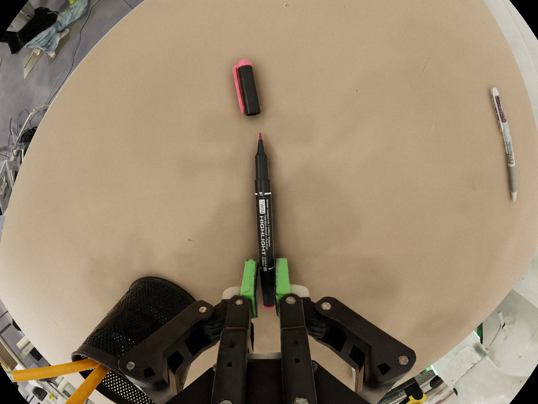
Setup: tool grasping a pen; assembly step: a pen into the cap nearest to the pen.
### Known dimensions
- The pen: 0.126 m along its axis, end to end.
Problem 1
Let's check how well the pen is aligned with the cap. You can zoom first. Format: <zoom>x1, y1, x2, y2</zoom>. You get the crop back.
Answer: <zoom>210, 90, 310, 190</zoom>
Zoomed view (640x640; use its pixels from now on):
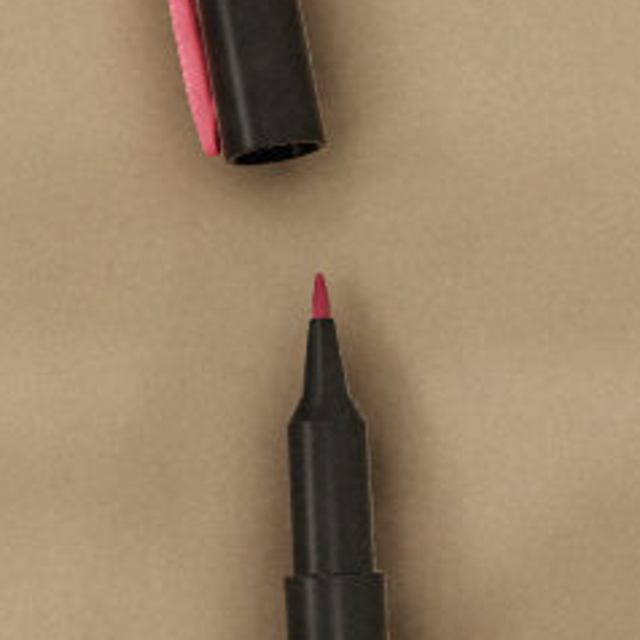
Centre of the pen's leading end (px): [319, 272]
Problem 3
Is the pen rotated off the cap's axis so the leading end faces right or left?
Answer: Right
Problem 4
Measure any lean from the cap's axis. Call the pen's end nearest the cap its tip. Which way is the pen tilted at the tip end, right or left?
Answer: Right
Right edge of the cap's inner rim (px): [318, 146]
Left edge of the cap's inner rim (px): [233, 162]
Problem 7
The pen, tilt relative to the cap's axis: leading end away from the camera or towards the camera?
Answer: Away
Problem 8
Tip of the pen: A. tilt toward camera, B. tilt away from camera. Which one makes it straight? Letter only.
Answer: A
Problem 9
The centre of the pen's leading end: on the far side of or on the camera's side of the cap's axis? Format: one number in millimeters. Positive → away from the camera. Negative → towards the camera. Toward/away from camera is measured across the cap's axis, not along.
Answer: 3.2
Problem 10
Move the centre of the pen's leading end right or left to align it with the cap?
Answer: Left
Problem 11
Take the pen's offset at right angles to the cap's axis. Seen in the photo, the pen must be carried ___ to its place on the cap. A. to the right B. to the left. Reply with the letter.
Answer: B
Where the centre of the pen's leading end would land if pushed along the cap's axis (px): [298, 155]
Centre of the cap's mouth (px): [276, 153]
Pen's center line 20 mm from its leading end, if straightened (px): [354, 462]
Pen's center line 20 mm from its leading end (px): [328, 465]
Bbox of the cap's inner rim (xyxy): [233, 142, 318, 164]
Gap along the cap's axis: 12.5 mm
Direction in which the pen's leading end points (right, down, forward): [-0.05, -0.99, -0.12]
